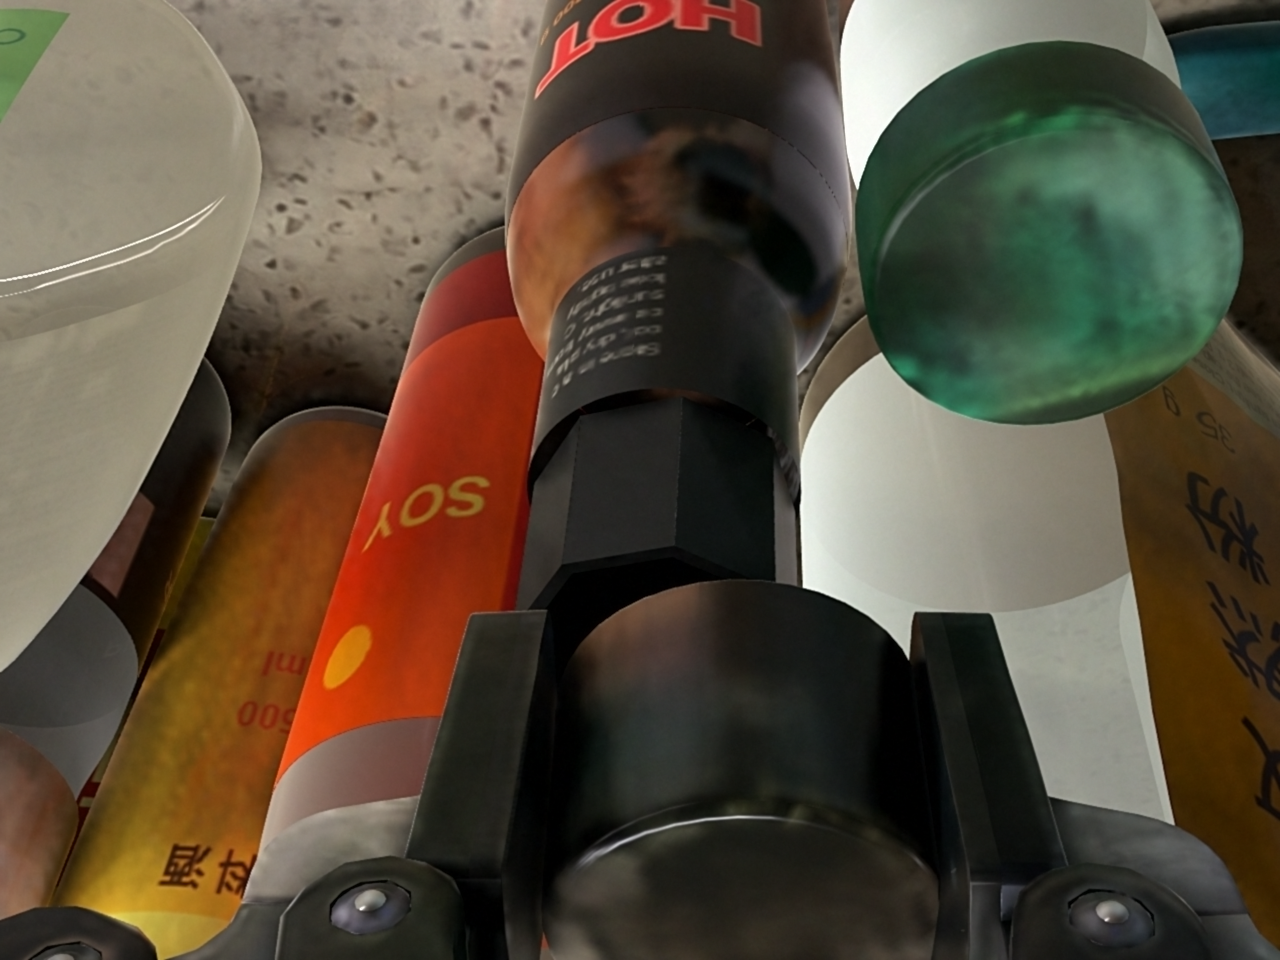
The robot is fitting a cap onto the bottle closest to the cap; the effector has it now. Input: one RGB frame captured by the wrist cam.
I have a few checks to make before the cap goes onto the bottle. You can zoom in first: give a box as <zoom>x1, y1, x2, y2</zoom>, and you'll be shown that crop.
<zoom>460, 240, 1180, 960</zoom>
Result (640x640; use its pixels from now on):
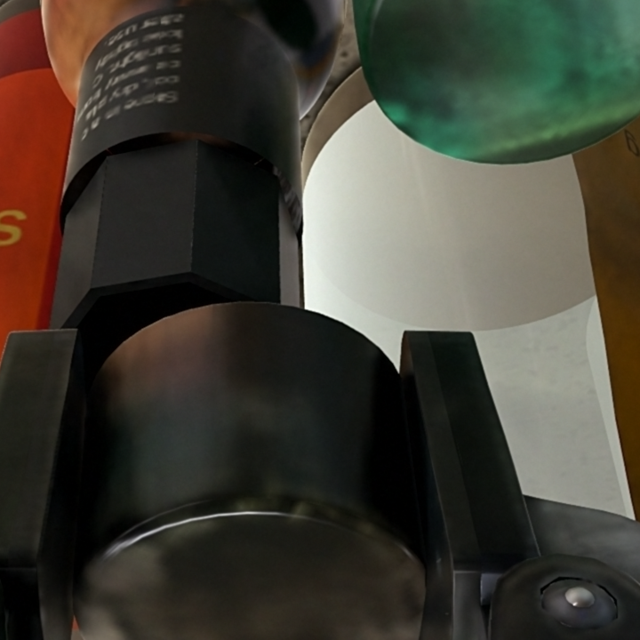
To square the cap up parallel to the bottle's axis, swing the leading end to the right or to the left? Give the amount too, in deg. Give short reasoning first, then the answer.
Leading end at (246, 416)
20 mm back along its center line: (250, 577)
If it were straight, that would be at (245, 583)
The difference has a component of 4.1 px to the right
At about 10.68 px/mm, that's 4.1 / 10.68 = 0.4 mm
Its rear end leans asin(0.4 / 20) = 1° that way, so its leading end points to the left
So: right, 1°
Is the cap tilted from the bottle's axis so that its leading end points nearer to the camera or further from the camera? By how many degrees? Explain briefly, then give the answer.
If it were straight, the cap would be seen about 51° from end-on
It's seen about 48° from end-on
Its rear end leans 51 - 48 = 3° nearer to the camera, so its leading end points further from the camera
So: further, 3°
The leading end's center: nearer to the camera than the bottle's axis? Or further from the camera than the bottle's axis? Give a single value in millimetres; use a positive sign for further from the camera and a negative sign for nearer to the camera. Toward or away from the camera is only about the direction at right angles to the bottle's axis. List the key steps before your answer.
Leading end at (246, 416), bottle at (174, 361)
Gap along the axis ≈ 7.9 mm
Pushed straight on, it lands at (247, 359)
Its miss has a component of 4.5 px nearer to the camera
Scale that way ≈ 6.07 px/mm
Offset = 4.5 / 6.07 = 0.7 mm
So: -0.7
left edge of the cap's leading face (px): (85, 412)
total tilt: 3°
